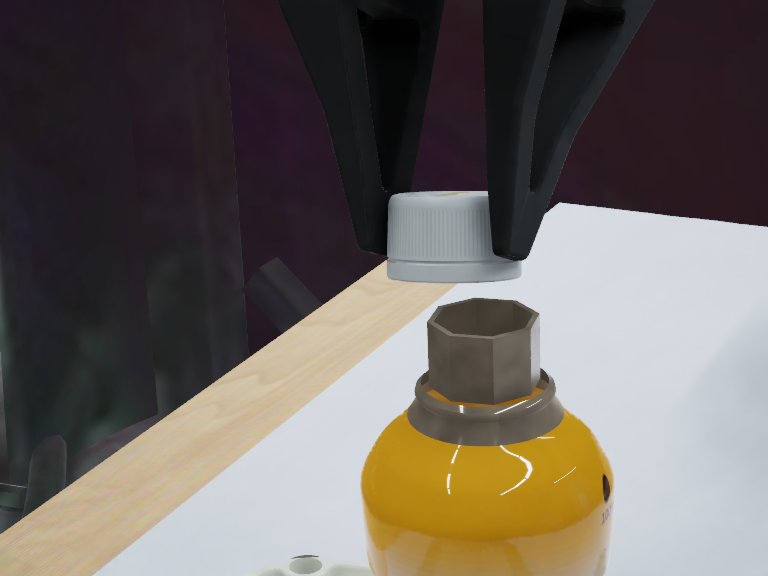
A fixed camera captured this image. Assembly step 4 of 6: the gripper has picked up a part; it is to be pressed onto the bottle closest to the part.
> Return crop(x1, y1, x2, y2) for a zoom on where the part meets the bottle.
crop(310, 120, 610, 420)
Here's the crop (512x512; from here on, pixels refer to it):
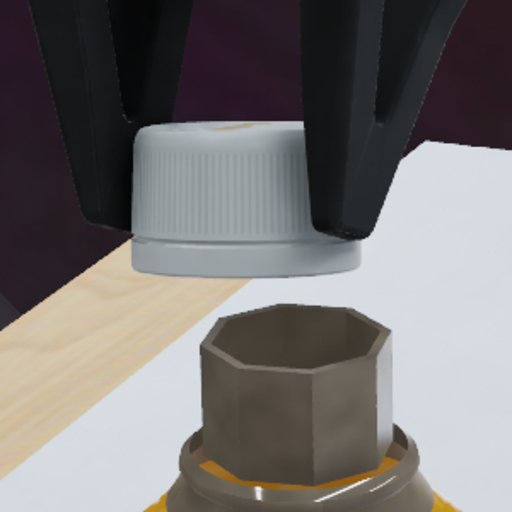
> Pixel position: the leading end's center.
(246, 267)
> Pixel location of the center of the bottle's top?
(296, 337)
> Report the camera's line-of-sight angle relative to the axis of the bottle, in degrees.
68 deg
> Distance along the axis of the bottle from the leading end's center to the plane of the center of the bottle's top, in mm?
6.6 mm
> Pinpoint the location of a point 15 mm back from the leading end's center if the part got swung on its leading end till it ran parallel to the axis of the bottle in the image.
(243, 163)
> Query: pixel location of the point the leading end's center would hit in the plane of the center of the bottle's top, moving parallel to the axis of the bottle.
(247, 313)
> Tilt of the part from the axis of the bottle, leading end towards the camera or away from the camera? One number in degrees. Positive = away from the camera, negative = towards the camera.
-15
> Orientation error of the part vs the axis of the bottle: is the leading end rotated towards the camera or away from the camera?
towards
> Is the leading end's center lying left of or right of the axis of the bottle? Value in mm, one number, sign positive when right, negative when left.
-6.5
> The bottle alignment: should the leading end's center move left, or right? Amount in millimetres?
right, 6.5 mm
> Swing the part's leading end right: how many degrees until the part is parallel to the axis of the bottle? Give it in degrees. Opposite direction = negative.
1
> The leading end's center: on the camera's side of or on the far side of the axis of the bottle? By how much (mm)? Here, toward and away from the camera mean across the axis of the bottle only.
far side, 9.2 mm
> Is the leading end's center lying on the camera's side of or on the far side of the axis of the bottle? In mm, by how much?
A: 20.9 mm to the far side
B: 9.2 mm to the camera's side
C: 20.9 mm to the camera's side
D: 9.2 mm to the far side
D
